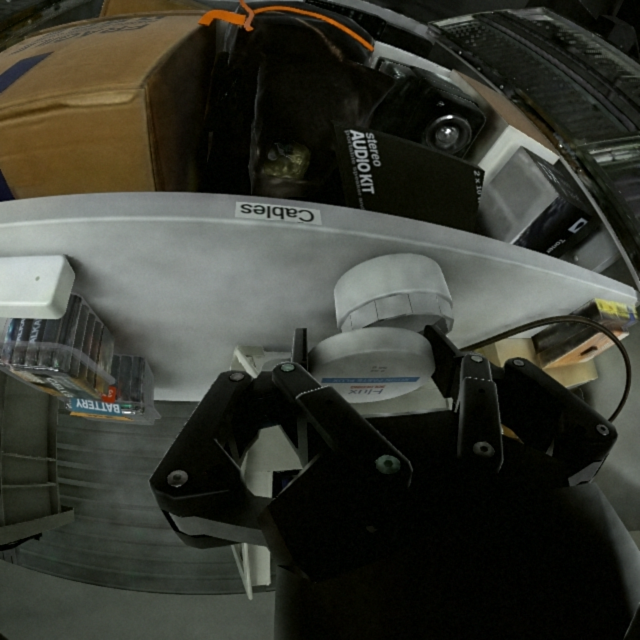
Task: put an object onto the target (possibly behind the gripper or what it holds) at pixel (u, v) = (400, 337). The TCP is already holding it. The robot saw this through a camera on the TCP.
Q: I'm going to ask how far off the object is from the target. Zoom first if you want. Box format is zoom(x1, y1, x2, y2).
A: zoom(230, 170, 500, 440)
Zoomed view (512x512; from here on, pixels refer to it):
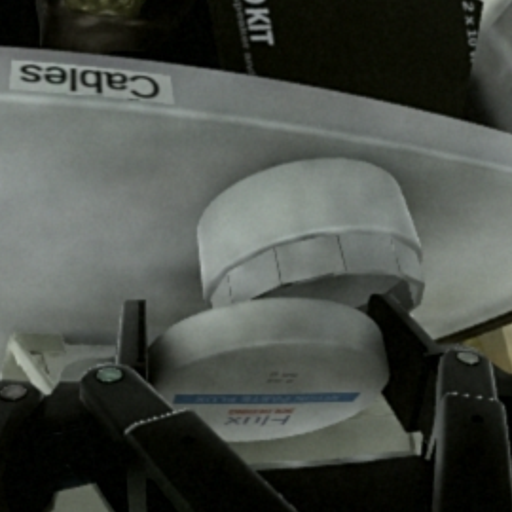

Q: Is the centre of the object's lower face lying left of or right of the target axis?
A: Left

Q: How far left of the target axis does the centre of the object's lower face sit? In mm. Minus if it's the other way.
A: 18

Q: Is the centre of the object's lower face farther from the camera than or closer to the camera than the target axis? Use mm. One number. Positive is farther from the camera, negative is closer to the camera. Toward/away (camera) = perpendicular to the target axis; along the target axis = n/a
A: 1

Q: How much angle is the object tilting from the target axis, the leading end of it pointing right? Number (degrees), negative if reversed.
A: 1

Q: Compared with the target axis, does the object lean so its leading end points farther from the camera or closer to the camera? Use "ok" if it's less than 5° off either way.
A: Farther

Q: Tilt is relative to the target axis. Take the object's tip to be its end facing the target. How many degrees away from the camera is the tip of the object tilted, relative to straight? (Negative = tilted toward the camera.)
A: 9°

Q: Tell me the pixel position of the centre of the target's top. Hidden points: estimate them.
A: [322, 317]

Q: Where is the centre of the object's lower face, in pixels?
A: [262, 358]

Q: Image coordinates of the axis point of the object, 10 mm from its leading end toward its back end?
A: [267, 393]

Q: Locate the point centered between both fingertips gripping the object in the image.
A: [256, 321]

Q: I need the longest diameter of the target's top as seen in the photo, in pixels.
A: 211 px

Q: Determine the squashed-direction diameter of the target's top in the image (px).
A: 71 px

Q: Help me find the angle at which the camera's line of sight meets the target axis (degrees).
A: 71°

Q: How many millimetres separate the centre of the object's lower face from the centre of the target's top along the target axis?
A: 8 mm

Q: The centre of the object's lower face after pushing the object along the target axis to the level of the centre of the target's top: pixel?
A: [258, 331]
